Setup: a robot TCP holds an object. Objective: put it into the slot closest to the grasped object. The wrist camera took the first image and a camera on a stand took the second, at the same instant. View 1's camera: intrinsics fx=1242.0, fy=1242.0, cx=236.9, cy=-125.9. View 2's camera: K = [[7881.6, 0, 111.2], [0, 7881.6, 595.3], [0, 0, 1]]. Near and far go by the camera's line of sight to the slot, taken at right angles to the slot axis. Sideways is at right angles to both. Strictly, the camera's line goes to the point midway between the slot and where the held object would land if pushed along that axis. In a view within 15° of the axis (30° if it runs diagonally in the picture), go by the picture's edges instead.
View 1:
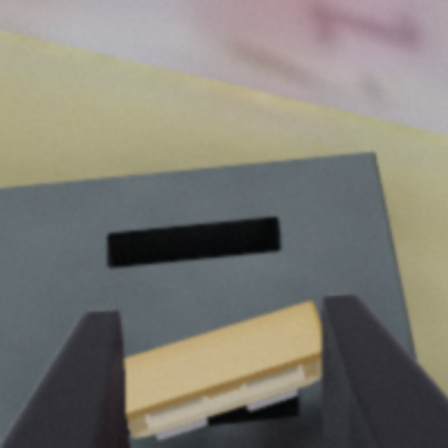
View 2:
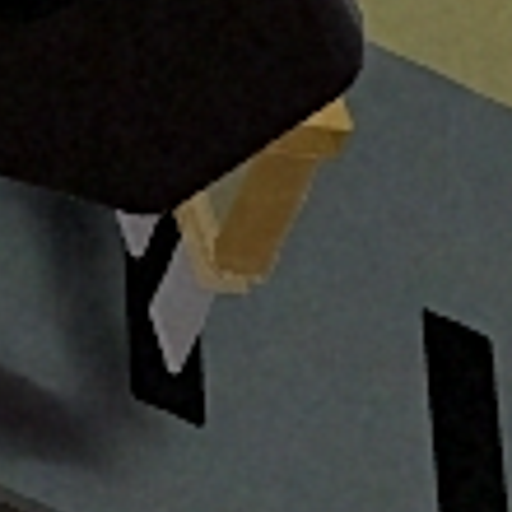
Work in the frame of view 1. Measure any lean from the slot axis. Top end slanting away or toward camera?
toward
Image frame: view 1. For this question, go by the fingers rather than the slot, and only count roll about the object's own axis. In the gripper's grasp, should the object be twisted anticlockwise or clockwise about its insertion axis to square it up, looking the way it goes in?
Clockwise
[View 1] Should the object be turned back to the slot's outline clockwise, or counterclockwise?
clockwise
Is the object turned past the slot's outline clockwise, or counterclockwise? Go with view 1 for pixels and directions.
counterclockwise
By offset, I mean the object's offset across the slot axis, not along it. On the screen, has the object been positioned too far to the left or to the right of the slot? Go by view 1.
It has been positioned too far to the right.
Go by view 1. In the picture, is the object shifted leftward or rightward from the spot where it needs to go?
It's shifted rightward.
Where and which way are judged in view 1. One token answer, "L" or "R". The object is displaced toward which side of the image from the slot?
R
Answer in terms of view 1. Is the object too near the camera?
Yes
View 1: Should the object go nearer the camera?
No
